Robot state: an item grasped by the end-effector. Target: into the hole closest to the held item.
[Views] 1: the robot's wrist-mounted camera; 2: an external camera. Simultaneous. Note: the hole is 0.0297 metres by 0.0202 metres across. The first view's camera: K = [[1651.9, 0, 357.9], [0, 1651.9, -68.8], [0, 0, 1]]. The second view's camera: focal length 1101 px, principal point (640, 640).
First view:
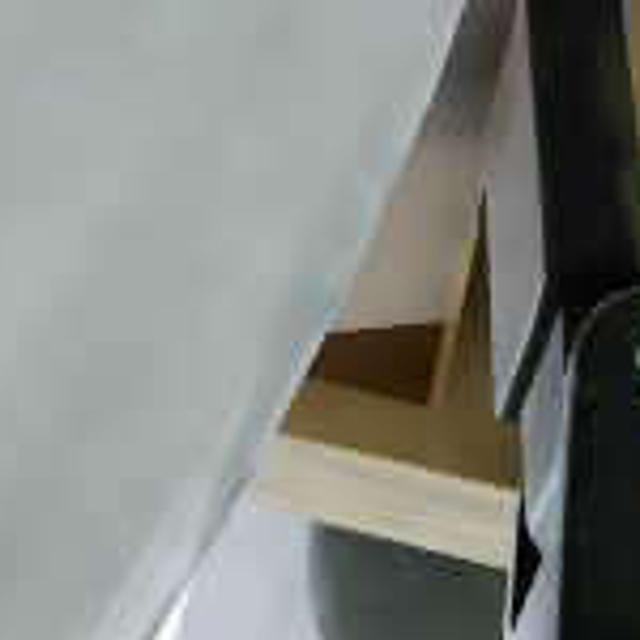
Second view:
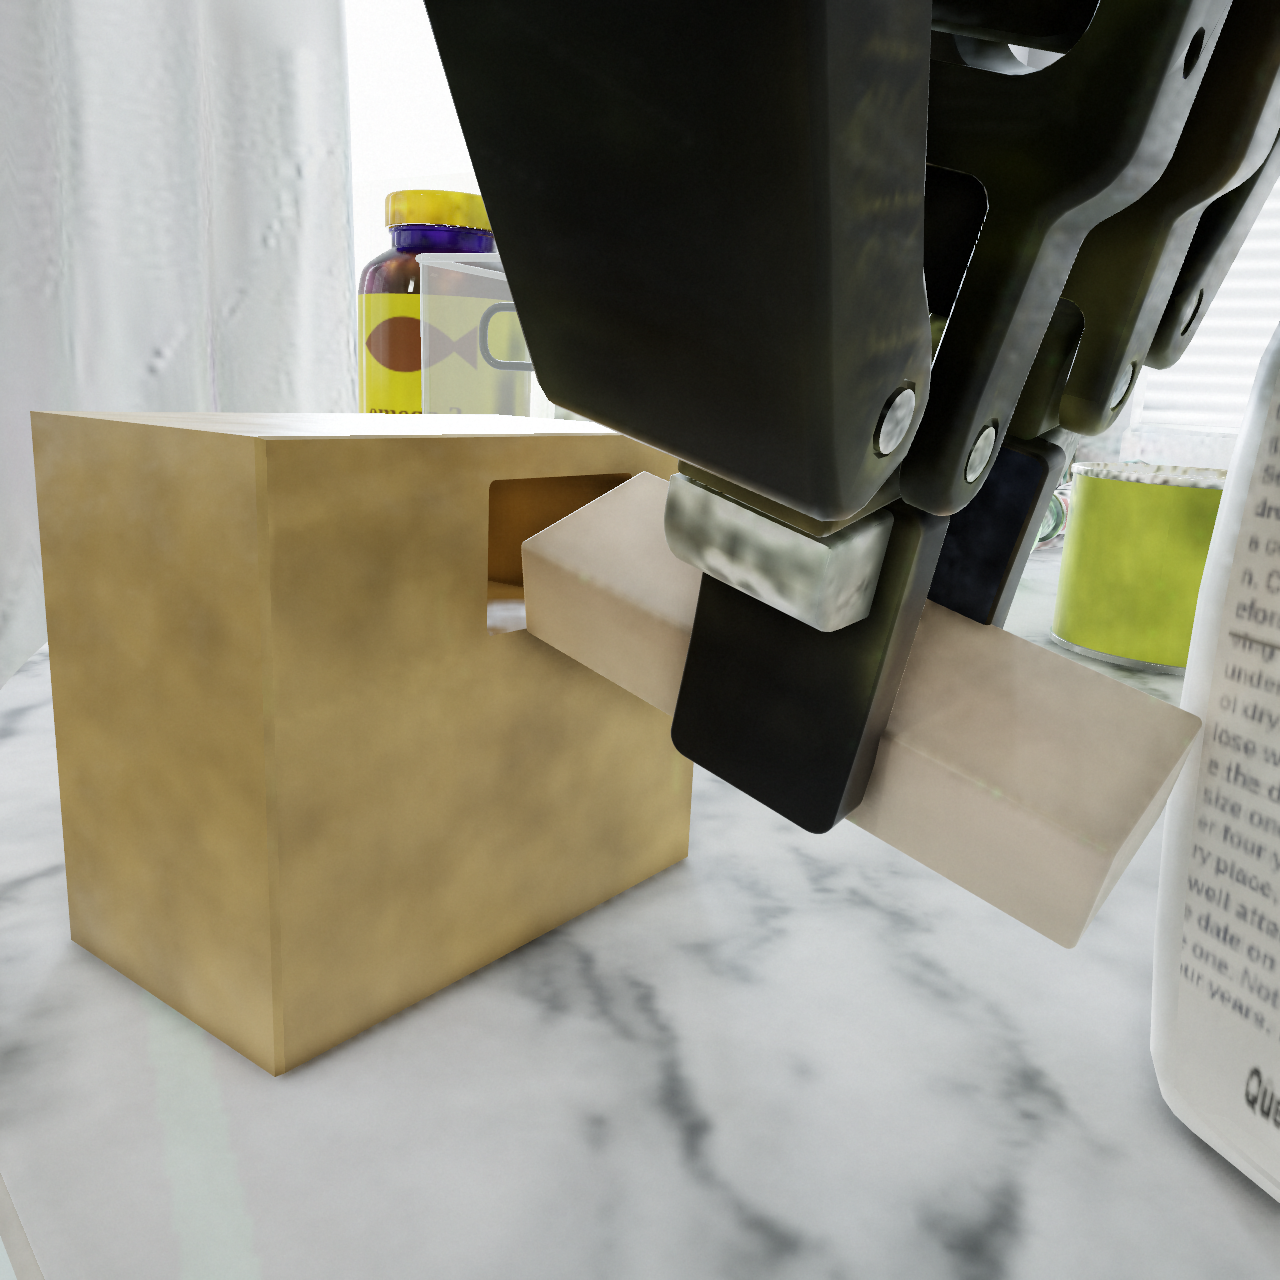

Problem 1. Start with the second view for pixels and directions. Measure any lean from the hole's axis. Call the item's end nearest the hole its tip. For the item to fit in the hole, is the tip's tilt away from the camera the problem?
No

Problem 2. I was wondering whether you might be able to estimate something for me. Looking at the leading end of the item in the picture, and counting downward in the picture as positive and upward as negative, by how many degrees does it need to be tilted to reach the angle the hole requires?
+15°

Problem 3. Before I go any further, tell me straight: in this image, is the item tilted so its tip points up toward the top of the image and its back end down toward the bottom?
Yes

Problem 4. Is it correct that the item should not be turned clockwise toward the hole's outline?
No

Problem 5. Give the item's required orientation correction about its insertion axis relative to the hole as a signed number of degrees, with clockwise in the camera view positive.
21°
